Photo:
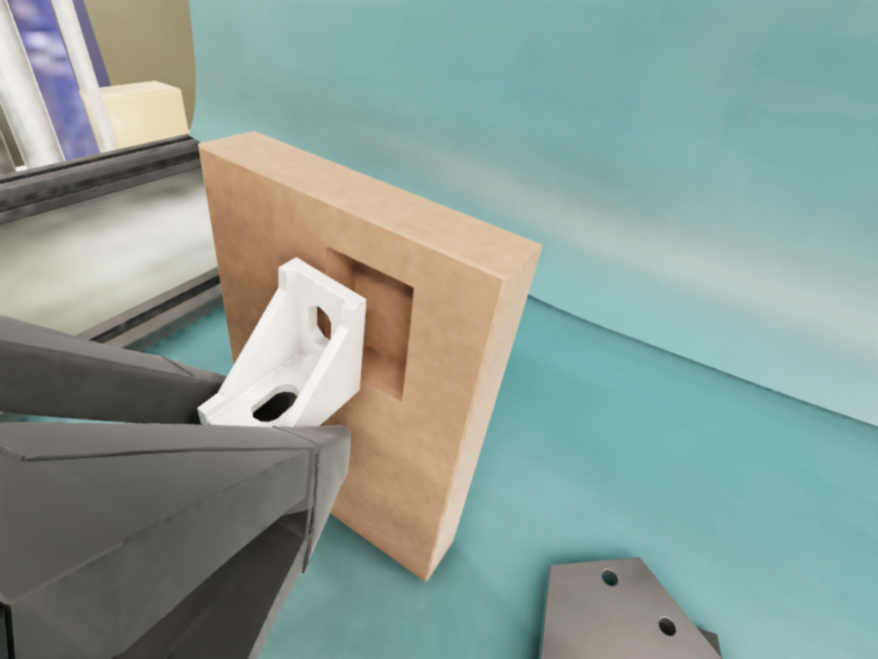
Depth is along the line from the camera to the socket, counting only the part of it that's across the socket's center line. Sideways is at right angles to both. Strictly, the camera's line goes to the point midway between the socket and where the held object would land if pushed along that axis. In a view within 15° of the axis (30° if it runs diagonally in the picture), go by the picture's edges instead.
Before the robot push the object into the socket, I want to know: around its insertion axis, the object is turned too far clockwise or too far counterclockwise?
Too far clockwise

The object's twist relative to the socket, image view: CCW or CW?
CW

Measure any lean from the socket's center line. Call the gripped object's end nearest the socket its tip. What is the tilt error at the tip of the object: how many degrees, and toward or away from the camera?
3° toward the camera

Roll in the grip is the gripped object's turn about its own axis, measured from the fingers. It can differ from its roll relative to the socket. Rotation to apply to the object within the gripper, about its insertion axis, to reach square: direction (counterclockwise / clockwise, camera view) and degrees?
counterclockwise, 13°

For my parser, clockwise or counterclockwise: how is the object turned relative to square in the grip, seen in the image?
clockwise

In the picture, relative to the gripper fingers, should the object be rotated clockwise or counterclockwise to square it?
It should be rotated counterclockwise.

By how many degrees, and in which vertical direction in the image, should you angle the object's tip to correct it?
2° down

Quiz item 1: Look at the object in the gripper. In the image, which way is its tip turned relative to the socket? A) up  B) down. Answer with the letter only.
A

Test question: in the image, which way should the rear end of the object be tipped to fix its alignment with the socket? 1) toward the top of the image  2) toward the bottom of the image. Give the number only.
1

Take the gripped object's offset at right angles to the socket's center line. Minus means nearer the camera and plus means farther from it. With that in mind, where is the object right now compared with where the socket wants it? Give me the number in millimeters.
+6.2 mm

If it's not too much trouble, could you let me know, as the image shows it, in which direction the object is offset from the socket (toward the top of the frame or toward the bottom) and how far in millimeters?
Toward the top of the frame, 4.6 mm

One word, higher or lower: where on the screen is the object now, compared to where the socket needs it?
higher
